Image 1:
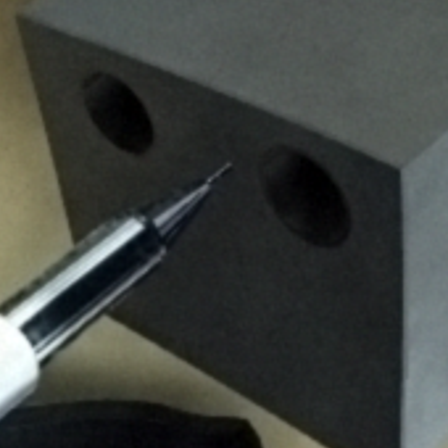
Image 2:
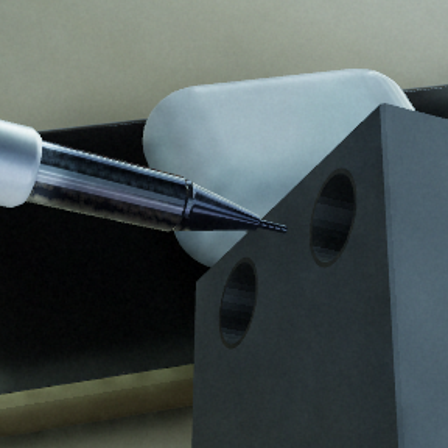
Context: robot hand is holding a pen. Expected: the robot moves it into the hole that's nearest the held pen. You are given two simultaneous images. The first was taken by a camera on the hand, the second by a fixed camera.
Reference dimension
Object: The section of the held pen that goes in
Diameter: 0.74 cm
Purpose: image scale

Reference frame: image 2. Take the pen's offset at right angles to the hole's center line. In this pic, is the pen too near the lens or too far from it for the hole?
Too far

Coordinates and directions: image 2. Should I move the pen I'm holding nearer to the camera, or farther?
I should move it nearer.

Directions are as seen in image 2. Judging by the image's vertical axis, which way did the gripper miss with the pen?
Down

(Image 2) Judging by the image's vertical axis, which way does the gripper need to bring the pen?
Up

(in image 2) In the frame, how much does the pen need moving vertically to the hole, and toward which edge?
2.7 mm, toward the top edge
